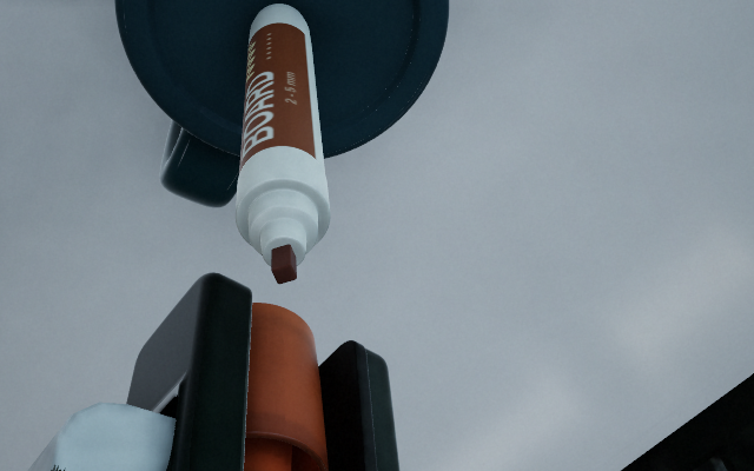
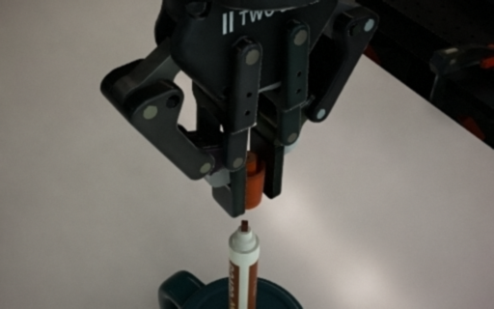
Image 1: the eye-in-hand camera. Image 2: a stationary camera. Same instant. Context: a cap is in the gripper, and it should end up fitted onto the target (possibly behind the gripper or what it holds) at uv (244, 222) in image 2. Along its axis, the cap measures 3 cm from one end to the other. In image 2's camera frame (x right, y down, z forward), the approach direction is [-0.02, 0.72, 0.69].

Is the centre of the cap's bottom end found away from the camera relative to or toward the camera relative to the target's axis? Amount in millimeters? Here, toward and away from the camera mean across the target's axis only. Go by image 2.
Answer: 5 mm away

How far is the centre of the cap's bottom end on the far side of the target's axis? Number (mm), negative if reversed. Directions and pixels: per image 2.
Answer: 5

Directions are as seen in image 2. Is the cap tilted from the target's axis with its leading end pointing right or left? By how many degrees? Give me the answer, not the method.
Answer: 1° left
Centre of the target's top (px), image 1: [284, 275]
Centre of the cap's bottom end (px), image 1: [256, 346]
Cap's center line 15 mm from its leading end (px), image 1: [254, 420]
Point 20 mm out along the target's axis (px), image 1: [285, 358]
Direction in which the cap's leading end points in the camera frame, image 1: [-0.11, -0.57, 0.81]
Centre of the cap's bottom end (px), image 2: [245, 197]
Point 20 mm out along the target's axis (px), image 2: [245, 198]
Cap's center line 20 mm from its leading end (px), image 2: [246, 171]
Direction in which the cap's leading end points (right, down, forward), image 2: [-0.03, 0.72, 0.69]
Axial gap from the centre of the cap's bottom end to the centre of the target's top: 15 mm
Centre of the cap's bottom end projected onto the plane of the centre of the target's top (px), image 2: [244, 215]
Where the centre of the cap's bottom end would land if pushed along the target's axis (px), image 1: [258, 283]

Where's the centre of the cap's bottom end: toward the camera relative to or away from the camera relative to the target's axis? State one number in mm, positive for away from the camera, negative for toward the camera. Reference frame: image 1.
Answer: 2

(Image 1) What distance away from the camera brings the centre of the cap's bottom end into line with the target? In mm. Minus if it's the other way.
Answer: -2
